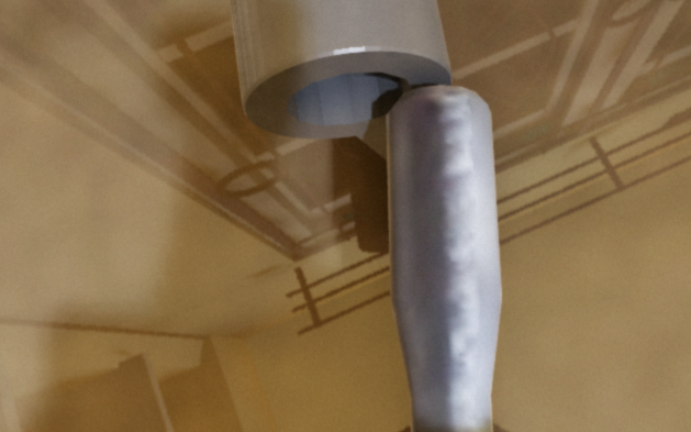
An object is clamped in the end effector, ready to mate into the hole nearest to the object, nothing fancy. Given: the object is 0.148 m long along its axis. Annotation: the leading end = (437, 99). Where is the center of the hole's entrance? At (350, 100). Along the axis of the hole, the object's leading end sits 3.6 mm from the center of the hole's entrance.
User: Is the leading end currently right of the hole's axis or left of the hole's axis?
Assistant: Right
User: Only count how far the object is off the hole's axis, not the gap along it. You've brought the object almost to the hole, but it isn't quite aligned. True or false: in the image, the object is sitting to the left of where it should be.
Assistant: False
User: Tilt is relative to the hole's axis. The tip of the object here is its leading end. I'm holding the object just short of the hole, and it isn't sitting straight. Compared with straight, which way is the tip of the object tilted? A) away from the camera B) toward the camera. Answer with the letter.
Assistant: B
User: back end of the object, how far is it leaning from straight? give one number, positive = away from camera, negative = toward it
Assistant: +2°
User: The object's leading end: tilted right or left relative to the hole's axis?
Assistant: Right
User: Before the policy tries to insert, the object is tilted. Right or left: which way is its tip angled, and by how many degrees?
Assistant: Right, 8 degrees
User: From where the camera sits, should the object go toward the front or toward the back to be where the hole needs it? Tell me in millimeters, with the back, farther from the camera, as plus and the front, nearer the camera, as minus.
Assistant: +2.8 mm
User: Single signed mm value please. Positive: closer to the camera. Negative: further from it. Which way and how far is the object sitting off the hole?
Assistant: 2.8
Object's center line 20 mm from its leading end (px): (443, 221)
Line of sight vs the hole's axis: 67 degrees
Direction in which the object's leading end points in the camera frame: [-0.04, -0.98, 0.21]
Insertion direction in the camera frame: [-0.18, -0.95, 0.25]
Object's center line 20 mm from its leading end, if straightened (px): (461, 218)
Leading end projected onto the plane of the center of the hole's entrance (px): (433, 78)
